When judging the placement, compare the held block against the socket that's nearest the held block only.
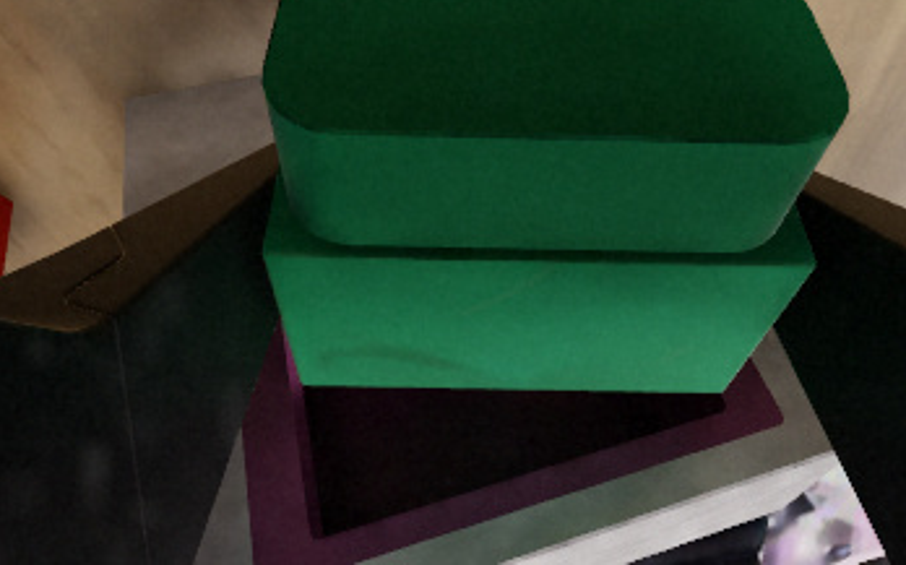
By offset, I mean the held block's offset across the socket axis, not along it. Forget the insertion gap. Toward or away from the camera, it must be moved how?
Toward the camera
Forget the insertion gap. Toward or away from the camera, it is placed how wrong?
Too far away from the camera
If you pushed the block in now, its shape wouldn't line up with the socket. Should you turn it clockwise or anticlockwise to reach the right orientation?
Turn it anticlockwise.
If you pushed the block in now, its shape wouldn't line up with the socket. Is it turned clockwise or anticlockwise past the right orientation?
It's turned clockwise past it.
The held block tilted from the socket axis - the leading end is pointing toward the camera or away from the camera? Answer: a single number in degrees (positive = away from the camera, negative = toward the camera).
0
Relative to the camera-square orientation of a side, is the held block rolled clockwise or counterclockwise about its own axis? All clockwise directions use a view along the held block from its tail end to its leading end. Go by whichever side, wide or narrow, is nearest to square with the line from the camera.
Counterclockwise
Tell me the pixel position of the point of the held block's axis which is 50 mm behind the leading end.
(542, 84)
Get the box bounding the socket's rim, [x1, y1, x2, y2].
[280, 224, 728, 542]
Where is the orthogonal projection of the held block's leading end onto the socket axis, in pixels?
(500, 332)
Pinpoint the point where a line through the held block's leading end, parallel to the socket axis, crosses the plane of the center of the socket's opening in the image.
(503, 319)
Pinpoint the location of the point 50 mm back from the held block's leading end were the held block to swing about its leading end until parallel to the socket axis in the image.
(543, 85)
